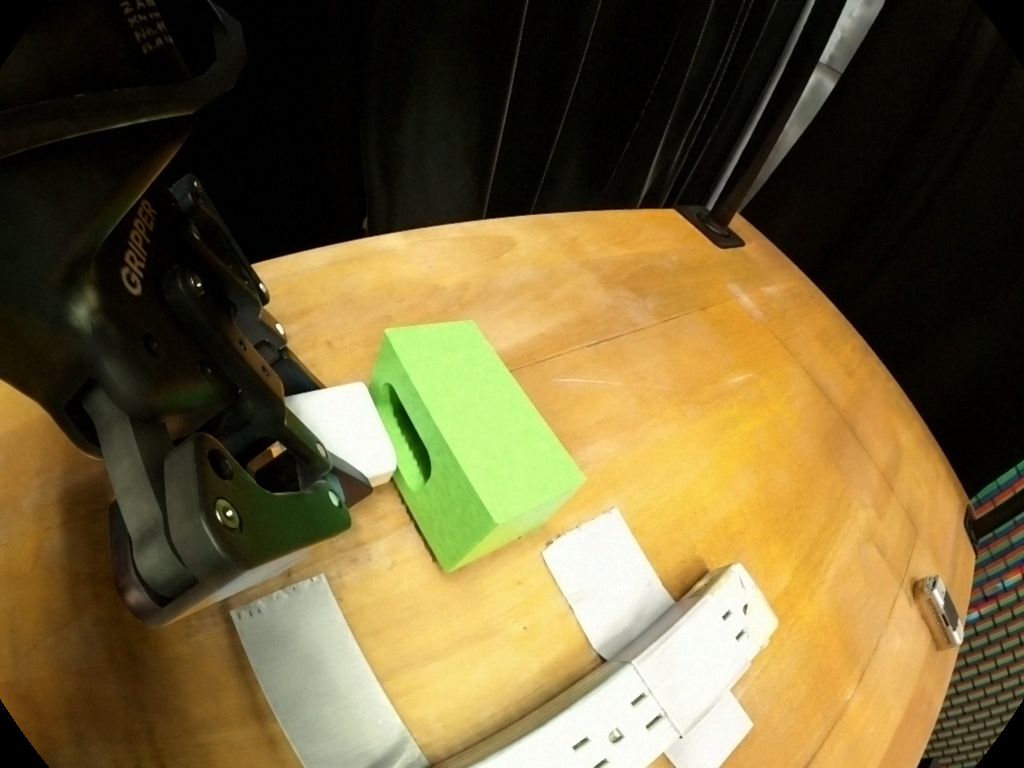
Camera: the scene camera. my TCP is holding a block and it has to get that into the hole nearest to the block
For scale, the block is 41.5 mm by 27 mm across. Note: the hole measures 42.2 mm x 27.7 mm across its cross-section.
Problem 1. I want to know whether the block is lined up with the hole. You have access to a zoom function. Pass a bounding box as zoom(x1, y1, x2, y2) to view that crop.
zoom(170, 250, 480, 560)
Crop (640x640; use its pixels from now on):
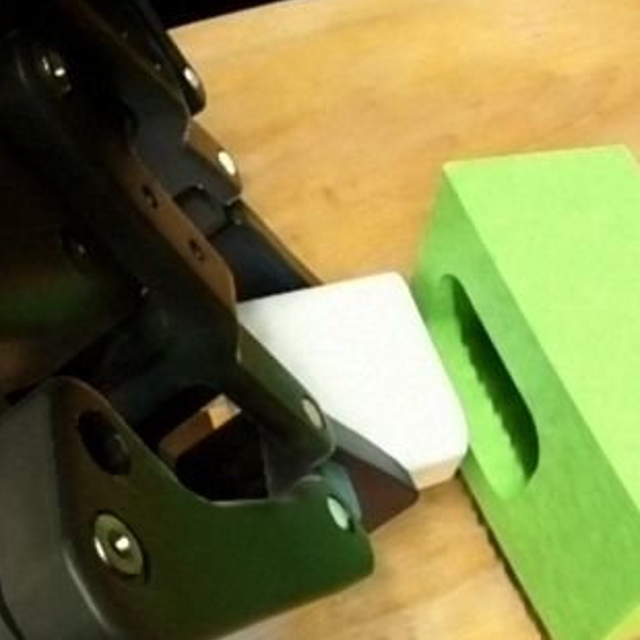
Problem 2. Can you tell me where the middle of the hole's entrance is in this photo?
(476,388)
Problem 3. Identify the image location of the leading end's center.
(417,376)
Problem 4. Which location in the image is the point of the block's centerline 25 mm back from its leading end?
(303,406)
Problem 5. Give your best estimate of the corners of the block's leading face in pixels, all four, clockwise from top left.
(394,256), (476,437), (443,491), (371,326)
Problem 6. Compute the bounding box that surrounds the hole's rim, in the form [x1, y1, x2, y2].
[425, 273, 539, 501]
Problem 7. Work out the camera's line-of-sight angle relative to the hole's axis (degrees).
66
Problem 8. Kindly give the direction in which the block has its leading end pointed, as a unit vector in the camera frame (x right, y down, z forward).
[0.73, -0.18, 0.66]
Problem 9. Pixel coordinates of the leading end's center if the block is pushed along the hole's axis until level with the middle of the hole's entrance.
(431,373)
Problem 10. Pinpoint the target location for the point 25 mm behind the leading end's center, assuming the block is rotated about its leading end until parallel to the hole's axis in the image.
(303,404)
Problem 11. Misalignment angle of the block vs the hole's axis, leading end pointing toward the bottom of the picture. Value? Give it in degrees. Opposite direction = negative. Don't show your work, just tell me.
-1
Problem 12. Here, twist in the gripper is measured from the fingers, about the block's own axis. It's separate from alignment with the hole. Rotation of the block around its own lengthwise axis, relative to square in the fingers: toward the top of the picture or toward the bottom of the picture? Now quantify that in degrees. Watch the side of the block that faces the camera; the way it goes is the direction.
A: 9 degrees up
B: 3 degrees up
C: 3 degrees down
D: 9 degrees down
D
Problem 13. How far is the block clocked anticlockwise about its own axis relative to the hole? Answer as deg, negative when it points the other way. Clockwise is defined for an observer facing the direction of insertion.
-6
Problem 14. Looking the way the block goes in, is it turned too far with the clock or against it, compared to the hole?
With it
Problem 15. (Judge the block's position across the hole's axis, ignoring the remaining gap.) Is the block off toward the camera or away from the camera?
away from the camera
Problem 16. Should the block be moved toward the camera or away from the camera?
toward the camera
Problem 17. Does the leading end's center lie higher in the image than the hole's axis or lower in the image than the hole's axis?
Higher
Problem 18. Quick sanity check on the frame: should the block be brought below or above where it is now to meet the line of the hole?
Below
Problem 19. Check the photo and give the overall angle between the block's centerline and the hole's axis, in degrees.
1
